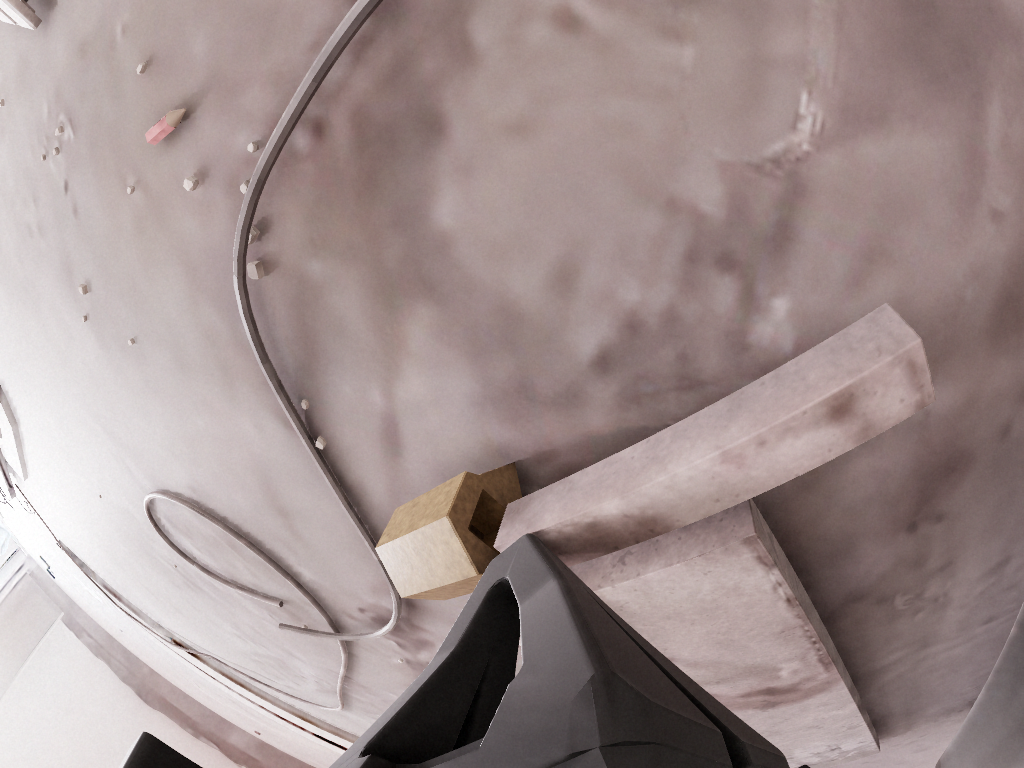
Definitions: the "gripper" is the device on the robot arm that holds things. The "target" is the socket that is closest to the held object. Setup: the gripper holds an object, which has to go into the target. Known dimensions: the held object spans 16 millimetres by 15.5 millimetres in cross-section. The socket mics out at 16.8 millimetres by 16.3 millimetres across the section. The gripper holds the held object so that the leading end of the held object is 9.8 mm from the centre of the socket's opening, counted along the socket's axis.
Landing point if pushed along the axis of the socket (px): (494, 550)
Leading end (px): (519, 541)
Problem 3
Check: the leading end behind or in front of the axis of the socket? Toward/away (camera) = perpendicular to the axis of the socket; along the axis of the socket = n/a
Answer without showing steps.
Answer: In front
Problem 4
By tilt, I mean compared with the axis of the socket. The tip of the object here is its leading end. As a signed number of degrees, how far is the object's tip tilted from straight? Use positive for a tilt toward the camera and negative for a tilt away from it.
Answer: -2°
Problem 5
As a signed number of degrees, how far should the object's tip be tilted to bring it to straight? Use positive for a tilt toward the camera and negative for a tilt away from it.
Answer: +2°
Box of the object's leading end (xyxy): [492, 503, 543, 578]
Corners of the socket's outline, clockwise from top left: (482, 488), (519, 520), (507, 561), (467, 529)
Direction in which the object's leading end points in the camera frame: [-0.71, 0.47, 0.53]
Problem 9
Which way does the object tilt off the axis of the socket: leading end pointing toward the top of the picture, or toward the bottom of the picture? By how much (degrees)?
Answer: 1° up
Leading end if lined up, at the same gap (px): (519, 514)
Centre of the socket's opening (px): (494, 524)
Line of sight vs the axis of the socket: 50°
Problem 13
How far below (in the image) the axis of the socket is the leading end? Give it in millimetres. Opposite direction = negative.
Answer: +7.0
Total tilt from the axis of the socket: 2°
